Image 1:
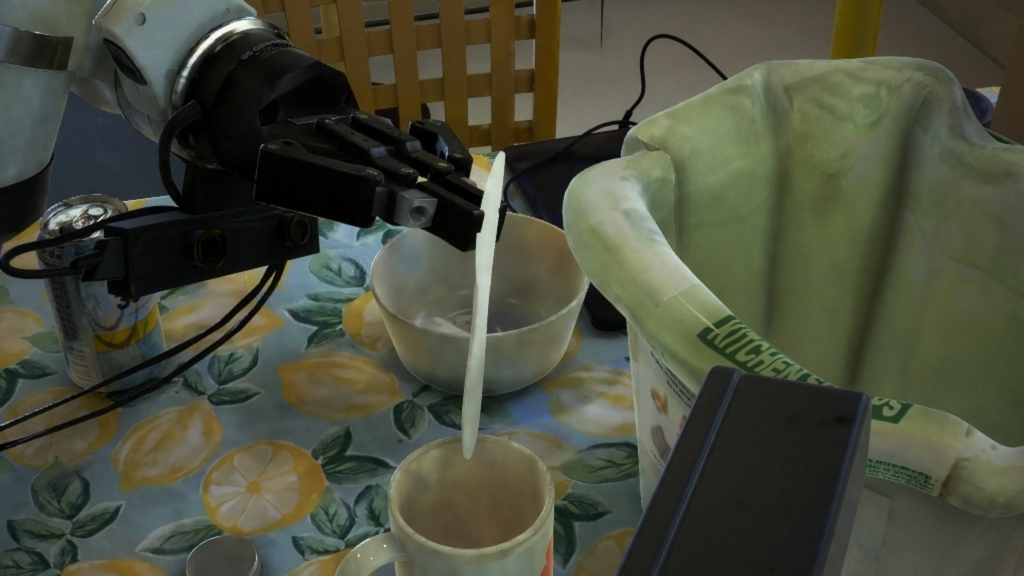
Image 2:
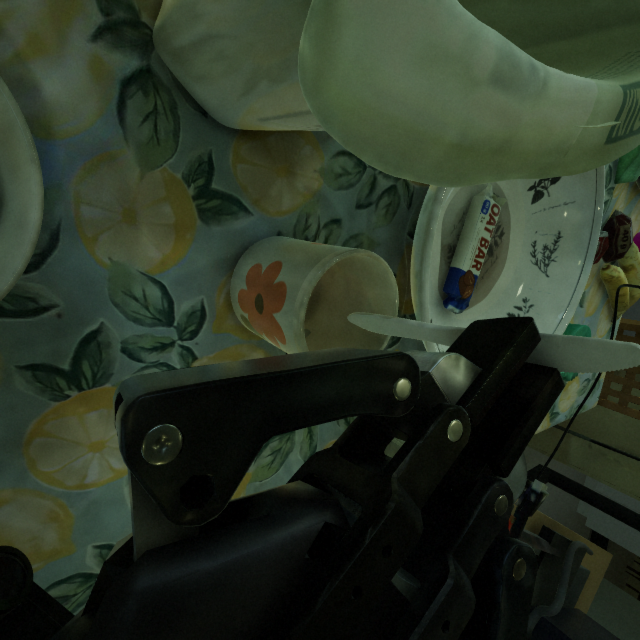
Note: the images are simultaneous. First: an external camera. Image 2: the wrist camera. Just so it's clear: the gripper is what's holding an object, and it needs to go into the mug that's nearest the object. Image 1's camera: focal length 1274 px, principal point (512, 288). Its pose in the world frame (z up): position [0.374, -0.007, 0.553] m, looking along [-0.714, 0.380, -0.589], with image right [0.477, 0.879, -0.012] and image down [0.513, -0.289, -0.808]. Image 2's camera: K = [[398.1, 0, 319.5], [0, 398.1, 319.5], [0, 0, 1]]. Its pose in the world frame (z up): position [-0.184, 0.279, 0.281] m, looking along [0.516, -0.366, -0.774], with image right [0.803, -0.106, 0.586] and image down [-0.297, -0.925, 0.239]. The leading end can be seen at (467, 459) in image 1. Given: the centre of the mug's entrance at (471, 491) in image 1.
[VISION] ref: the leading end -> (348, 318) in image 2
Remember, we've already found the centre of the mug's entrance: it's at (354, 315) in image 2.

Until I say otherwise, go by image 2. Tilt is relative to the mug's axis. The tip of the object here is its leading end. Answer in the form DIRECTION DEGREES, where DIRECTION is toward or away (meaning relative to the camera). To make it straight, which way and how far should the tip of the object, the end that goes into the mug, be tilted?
toward 17
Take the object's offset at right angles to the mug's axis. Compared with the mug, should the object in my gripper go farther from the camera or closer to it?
It should go farther from the camera.
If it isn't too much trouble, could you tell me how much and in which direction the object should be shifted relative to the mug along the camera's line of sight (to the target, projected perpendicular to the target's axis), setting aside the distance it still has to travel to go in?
12.6 mm away from the camera
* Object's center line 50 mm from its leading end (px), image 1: (476, 367)
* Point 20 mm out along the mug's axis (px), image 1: (469, 461)
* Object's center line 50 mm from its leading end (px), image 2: (394, 325)
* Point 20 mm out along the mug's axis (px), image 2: (376, 323)
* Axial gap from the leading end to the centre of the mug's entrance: 9.7 mm
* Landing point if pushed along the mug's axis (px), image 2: (338, 314)
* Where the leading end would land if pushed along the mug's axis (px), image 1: (468, 473)
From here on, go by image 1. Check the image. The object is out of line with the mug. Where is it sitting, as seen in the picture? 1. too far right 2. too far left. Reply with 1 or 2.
2
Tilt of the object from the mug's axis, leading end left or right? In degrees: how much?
Left, 7 degrees
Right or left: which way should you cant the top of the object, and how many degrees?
Left, 7 degrees
